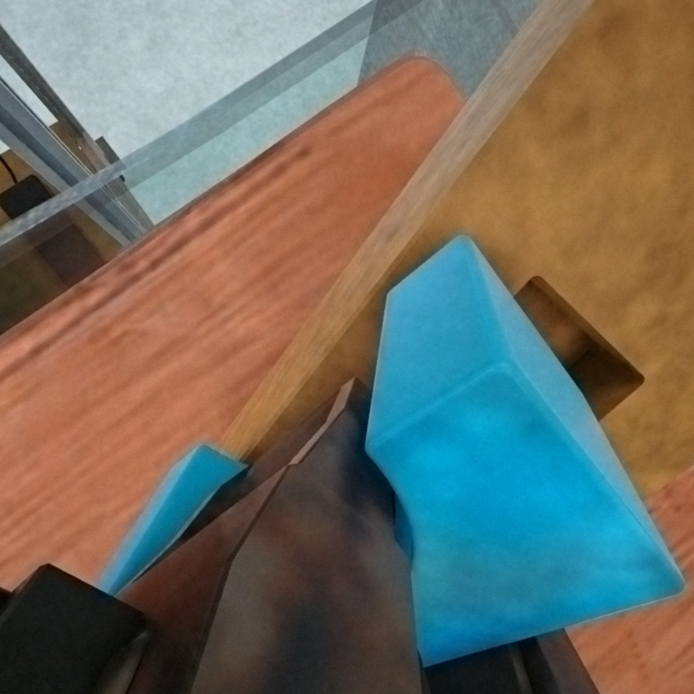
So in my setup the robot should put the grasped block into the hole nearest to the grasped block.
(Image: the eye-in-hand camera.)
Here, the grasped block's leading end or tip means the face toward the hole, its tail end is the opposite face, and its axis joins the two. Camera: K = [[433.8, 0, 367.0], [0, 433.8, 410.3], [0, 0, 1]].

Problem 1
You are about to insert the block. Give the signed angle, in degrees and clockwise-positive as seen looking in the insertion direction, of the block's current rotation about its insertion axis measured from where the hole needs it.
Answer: +10°
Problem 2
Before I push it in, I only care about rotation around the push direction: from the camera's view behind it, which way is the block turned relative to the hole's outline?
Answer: Clockwise
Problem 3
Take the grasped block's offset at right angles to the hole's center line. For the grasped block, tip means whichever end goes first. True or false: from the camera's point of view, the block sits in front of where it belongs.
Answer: True
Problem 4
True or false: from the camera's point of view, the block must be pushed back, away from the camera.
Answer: True
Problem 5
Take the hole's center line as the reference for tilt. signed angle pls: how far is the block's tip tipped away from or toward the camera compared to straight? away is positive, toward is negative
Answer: -2°
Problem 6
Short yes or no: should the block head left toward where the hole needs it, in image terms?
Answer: No
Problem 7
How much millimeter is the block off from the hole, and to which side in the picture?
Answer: 17.1 mm to the left
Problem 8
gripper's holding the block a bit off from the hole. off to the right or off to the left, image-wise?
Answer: to the left
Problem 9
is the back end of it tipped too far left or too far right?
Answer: left
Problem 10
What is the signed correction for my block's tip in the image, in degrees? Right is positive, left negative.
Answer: -11°
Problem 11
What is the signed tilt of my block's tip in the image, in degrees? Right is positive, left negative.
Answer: 11°
